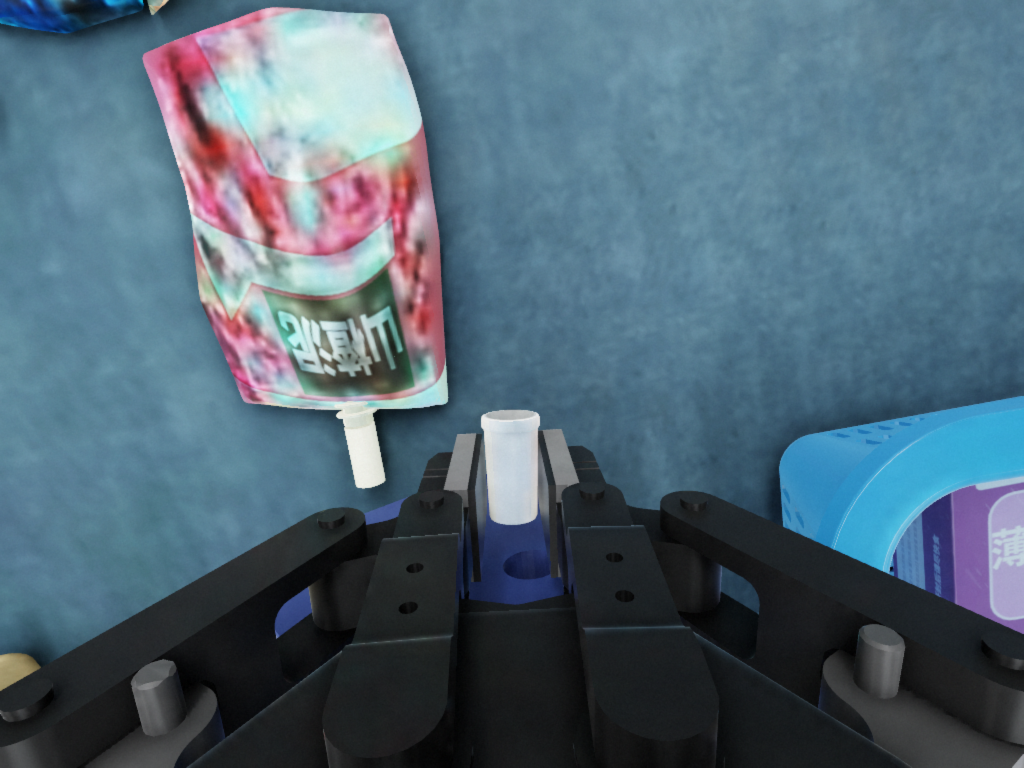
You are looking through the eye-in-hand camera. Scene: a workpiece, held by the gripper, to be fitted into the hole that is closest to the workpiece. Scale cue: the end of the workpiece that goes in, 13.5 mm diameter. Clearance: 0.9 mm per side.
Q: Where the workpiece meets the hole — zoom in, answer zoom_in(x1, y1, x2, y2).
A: zoom_in(410, 380, 650, 620)
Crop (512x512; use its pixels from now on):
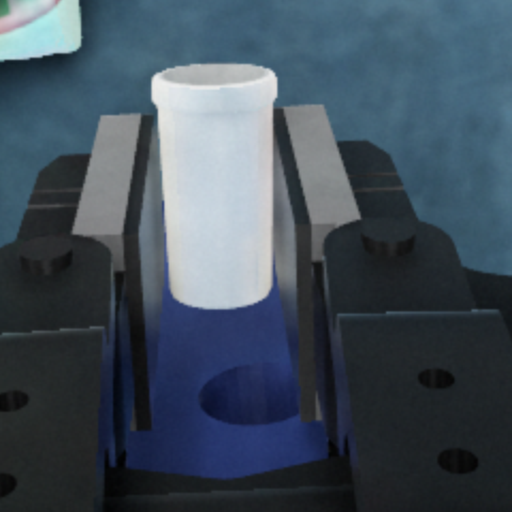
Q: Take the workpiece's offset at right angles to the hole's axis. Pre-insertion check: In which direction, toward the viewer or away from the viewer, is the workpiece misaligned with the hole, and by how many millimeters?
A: Toward the viewer, 1.0 mm
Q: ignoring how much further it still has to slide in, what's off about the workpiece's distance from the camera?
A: it's too close
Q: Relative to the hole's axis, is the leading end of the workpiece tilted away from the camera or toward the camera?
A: Toward
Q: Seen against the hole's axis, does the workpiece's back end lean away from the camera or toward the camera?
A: Away
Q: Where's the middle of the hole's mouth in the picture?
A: (258, 392)
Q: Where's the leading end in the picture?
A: (221, 291)
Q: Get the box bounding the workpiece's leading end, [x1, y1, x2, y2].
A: [170, 273, 271, 311]
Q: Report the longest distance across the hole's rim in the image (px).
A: 120 px
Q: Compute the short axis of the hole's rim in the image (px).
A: 61 px
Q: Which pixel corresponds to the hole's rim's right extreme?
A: (318, 386)
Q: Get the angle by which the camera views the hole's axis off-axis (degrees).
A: 61 degrees
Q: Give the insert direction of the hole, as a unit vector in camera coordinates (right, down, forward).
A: [0.10, 0.97, 0.21]
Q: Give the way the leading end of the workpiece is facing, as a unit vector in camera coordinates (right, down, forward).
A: [0.03, 0.99, 0.15]
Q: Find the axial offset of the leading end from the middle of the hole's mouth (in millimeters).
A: 14.8 mm
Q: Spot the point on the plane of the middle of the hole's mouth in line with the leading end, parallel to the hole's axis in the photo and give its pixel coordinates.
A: (232, 399)
